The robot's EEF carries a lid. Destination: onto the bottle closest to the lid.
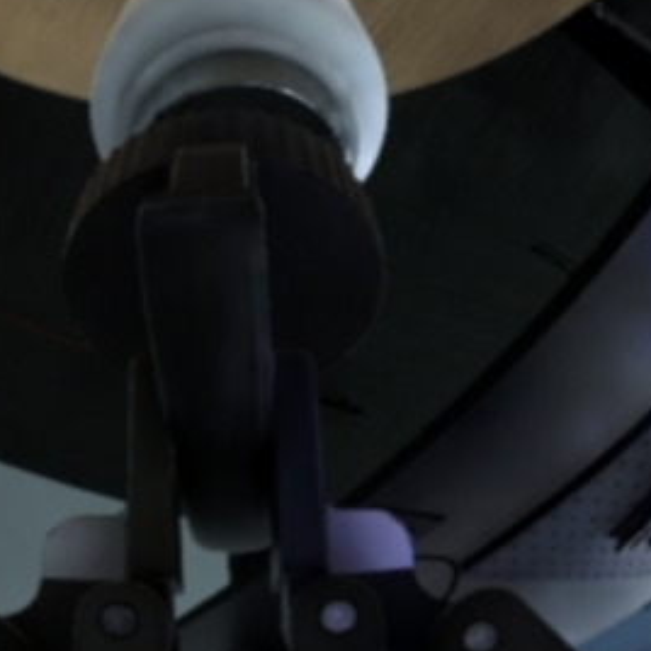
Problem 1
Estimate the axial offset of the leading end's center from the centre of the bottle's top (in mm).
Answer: 19.6 mm
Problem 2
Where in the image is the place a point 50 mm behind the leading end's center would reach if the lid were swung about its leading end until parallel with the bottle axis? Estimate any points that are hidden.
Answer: [220, 408]
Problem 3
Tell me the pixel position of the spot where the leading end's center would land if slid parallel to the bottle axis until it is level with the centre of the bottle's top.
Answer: [225, 194]
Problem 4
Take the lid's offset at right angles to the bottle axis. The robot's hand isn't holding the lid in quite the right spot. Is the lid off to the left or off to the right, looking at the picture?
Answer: It's off to the left.
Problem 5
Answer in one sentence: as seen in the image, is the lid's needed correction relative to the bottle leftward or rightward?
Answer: Its needed correction is rightward.
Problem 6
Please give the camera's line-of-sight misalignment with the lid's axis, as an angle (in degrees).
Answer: 37°
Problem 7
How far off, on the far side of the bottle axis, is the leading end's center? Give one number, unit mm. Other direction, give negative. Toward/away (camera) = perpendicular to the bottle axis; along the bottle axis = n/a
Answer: 3.6
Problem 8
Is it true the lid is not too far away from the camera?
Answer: No
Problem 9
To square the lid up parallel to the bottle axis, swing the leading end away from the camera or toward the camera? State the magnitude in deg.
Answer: Toward, 1°
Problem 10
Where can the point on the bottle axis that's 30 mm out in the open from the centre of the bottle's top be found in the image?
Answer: [241, 255]
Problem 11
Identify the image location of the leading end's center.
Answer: [224, 240]
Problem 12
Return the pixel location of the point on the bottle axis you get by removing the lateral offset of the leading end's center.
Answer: [241, 227]
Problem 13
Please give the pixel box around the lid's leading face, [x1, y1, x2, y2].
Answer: [78, 106, 370, 343]
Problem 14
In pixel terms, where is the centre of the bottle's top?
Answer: [240, 182]
